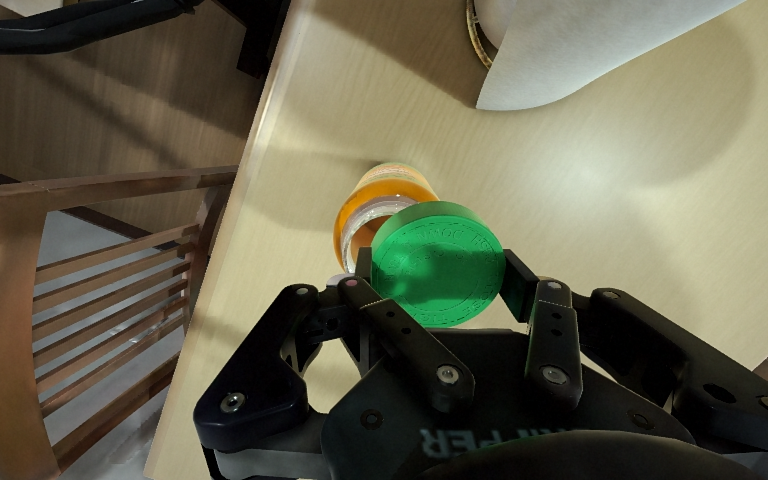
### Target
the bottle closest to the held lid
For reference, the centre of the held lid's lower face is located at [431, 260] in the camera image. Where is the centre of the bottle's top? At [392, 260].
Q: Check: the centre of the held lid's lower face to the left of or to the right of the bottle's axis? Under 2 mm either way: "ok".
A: Right
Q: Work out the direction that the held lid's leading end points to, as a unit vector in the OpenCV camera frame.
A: [-0.03, -0.46, 0.89]
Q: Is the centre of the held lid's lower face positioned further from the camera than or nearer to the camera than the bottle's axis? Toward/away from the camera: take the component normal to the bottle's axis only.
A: Nearer
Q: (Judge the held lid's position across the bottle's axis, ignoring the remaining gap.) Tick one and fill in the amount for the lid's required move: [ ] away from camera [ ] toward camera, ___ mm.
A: Away from camera, 3 mm
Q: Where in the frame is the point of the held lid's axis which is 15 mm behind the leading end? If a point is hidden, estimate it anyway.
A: [436, 275]
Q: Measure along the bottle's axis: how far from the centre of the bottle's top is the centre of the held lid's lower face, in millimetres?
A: 17 mm
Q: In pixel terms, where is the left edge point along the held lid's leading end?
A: [369, 270]
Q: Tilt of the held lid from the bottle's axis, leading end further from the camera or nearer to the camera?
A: Nearer
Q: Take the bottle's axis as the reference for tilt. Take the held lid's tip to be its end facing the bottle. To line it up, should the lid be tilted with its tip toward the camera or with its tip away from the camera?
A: Tilt it 9° with its tip away from the camera.
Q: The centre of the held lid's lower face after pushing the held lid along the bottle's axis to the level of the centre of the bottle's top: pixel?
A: [427, 249]
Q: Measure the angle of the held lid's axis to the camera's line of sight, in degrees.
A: 33°
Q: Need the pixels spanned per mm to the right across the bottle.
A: 1.6
